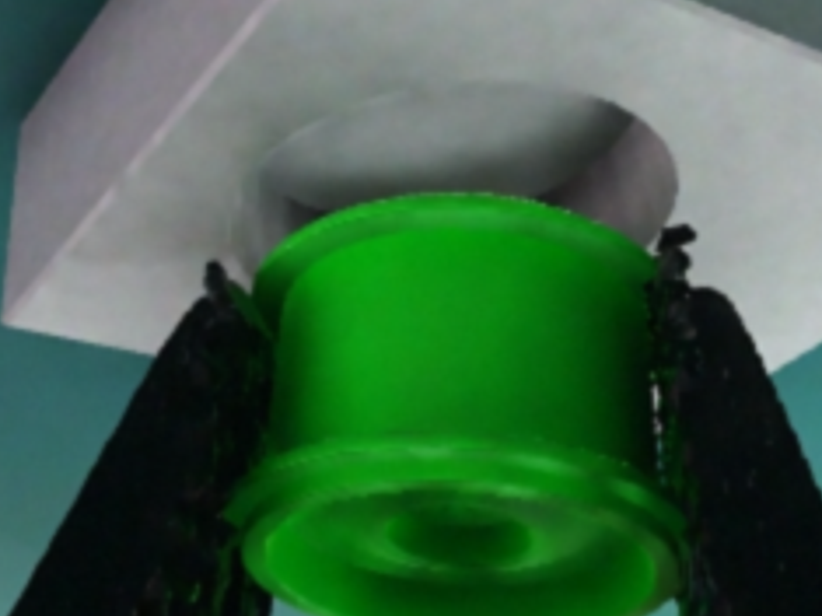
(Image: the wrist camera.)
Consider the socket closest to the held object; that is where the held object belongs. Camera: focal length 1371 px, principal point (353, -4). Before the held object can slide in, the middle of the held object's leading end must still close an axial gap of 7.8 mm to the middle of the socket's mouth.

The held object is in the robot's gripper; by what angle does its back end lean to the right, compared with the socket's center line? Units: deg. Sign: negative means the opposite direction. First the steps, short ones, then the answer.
Leading end at (463, 300)
20 mm back along its center line: (458, 547)
If it were straight, that would be at (500, 550)
The difference has a component of 41.3 px to the left
At about 13.99 px/mm, that's 41.3 / 13.99 = 3.0 mm
Its back end leans asin(3.0 / 20) = 9° that way, so its leading end points to the right
=> -9
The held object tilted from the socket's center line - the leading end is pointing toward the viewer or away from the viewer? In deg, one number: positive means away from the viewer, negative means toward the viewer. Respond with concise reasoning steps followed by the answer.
If it were straight, the held object would be seen about 62° from end-on
It's seen about 60° from end-on
Its back end leans 62 - 60 = 2° toward the viewer, so its leading end points away from the viewer
=> 2
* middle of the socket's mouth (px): (453, 219)
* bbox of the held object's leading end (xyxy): [255, 178, 677, 398]
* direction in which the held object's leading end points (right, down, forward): [0.07, -0.73, 0.68]
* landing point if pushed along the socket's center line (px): (451, 218)
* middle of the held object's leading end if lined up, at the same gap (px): (465, 301)
